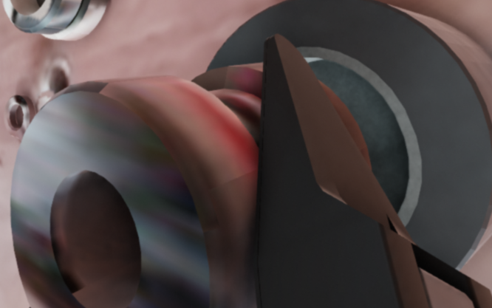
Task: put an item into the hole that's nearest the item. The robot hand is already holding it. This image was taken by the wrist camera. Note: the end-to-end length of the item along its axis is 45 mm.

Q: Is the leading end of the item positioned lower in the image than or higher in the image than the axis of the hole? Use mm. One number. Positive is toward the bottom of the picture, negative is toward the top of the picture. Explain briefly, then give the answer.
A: Leading end at [276, 160], hole at [312, 151]
Gap along the axis ≈ 13.6 mm
Pushed straight in, it lands at [311, 153]
Its miss has a component of 1.8 px toward the bottom of the picture
Scale that way ≈ 5.29 px/mm
Offset = 1.8 / 5.29 = 0.3 mm
Final answer: 0.3
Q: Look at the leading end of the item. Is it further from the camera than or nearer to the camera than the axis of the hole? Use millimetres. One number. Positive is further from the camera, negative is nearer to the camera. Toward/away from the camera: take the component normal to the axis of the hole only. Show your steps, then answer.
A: Leading end at [276, 160], hole at [312, 151]
Gap along the axis ≈ 13.6 mm
Pushed straight in, it lands at [311, 153]
Its miss has a component of 1.2 px further from the camera
Scale that way ≈ 4.79 px/mm
Offset = 1.2 / 4.79 = 0.3 mm
Final answer: 0.3
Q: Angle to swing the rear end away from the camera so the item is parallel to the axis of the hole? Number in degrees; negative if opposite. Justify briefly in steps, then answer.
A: If it were straight, the item would be seen about 30° from end-on
It's seen about 29° from end-on
Its rear end leans 30 - 29 = 1° nearer to the camera, so its leading end points further from the camera
Final answer: 1
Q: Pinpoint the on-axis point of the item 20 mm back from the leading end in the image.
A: [210, 176]
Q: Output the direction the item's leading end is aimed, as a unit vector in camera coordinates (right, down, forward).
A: [0.65, 0.00, 0.76]
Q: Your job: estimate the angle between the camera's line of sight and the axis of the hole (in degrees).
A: 26
